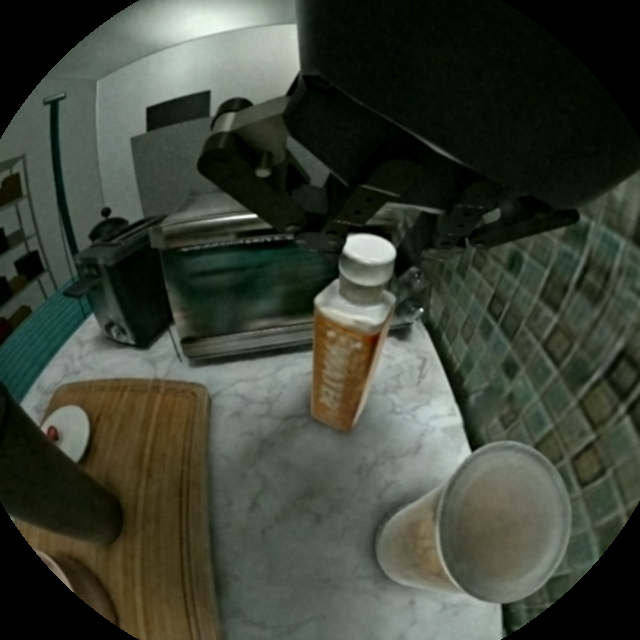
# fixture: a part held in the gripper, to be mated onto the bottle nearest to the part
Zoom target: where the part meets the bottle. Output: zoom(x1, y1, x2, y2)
zoom(320, 230, 420, 330)
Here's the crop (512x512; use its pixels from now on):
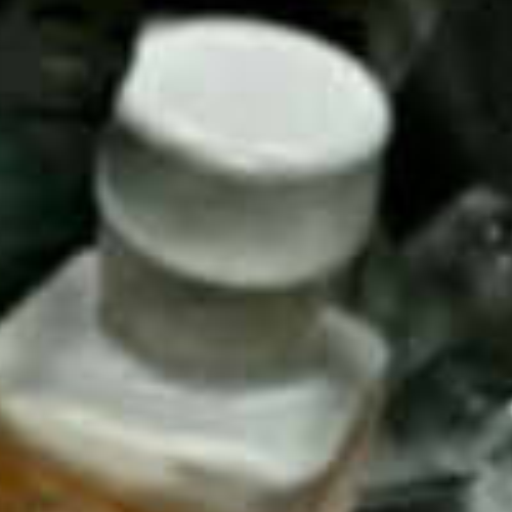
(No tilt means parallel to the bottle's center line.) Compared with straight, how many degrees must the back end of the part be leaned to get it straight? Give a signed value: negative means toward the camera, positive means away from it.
+11°
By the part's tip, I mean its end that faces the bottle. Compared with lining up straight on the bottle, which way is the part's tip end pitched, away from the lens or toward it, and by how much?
Away from the lens, 11°
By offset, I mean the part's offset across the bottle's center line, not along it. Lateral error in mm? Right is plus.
1.6 mm
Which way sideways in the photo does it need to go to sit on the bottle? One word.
left
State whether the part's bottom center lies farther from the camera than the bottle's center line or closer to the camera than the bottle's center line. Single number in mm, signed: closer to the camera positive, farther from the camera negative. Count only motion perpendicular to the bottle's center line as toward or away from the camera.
+1.9
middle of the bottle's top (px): [219, 224]
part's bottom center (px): [233, 201]
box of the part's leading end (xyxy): [96, 125, 368, 290]
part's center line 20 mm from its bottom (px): [251, 89]
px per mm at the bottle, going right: 6.4
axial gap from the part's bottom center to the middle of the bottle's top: 5.1 mm
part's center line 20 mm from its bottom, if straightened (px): [251, 78]
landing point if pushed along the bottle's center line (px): [229, 231]
